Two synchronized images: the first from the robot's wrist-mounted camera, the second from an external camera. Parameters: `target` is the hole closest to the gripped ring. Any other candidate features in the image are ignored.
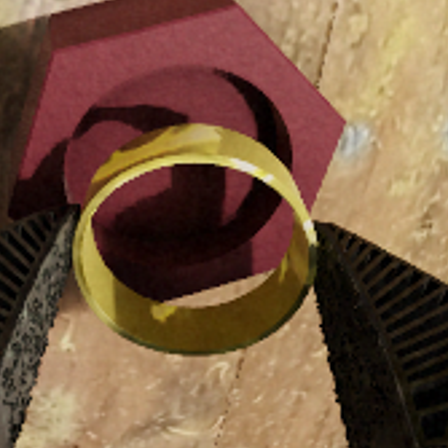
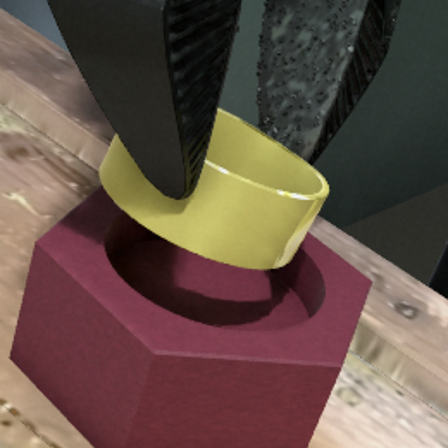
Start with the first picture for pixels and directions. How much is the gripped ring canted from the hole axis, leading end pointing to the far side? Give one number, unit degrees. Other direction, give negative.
9

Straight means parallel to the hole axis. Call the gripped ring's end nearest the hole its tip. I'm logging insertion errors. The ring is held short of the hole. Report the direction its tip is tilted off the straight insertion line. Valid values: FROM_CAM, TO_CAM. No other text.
FROM_CAM

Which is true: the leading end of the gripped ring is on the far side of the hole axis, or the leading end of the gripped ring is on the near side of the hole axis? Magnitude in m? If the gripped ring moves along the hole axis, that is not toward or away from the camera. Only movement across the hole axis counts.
far side, 0.008 m

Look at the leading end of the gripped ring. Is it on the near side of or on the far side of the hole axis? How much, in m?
far side, 0.008 m

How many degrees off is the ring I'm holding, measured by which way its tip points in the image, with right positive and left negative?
8°

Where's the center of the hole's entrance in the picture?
[181, 172]

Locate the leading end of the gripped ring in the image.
[192, 223]

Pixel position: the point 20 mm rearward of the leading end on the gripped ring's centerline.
[195, 263]

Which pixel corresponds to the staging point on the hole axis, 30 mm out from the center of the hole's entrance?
[209, 236]

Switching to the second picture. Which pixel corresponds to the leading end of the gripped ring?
[198, 212]

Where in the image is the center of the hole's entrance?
[219, 261]

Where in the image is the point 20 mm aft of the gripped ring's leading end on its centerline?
[234, 143]

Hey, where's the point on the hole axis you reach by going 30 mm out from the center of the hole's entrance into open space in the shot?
[253, 157]

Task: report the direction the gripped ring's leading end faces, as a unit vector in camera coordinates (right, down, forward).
[-0.49, 0.82, 0.30]

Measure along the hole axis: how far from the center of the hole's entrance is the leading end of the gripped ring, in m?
0.010 m

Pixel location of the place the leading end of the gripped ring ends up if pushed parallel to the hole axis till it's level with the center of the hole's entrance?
[188, 246]

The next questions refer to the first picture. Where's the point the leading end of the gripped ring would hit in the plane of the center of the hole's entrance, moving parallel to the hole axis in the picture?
[184, 203]

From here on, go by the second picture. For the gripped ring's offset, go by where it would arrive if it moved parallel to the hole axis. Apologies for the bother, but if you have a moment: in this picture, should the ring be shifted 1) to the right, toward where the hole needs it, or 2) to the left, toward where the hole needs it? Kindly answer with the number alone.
1

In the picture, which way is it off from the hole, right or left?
left

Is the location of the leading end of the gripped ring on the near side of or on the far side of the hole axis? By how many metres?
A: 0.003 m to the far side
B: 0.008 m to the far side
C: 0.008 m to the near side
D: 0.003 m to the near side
A

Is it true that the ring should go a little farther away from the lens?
No
